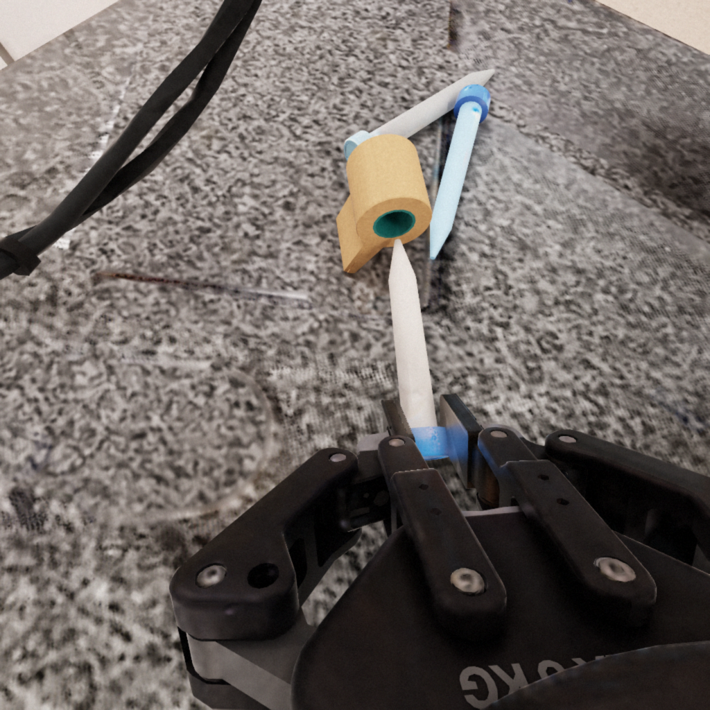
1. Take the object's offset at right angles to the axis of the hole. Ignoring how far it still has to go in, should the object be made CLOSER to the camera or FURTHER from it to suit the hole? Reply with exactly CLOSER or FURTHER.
CLOSER
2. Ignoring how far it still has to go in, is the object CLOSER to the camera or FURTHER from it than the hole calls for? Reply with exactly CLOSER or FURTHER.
FURTHER
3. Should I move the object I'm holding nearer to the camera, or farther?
I should move it nearer.
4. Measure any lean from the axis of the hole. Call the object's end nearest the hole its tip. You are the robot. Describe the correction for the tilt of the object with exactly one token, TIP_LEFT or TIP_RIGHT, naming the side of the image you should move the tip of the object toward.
TIP_LEFT
